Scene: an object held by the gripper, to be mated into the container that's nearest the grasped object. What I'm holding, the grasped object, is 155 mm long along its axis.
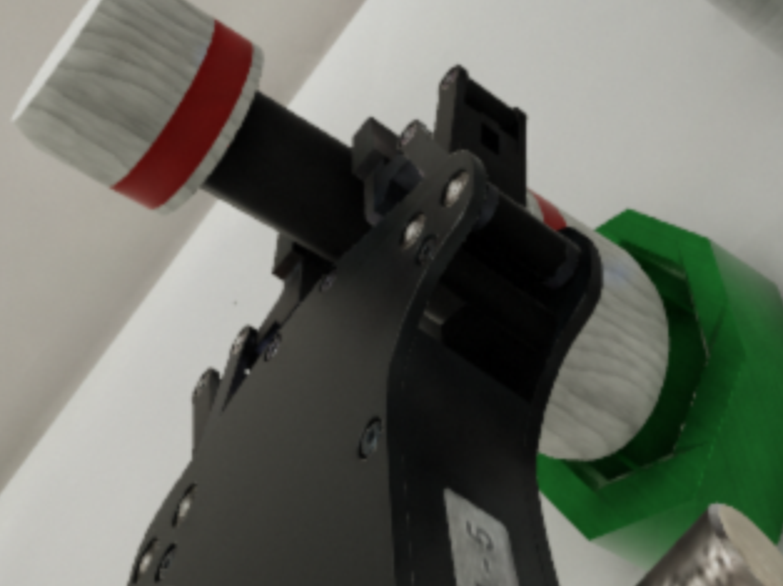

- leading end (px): (592, 351)
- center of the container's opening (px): (609, 353)
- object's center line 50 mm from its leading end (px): (446, 266)
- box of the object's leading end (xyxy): [524, 256, 670, 461]
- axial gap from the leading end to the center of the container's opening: 10 mm
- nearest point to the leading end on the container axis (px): (584, 338)
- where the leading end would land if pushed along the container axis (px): (618, 367)
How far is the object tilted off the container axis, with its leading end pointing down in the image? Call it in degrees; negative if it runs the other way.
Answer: 0
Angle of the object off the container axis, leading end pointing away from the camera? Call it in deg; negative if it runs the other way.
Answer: 1
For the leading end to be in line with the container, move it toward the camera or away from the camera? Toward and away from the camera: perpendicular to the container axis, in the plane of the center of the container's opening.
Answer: away
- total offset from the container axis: 5 mm
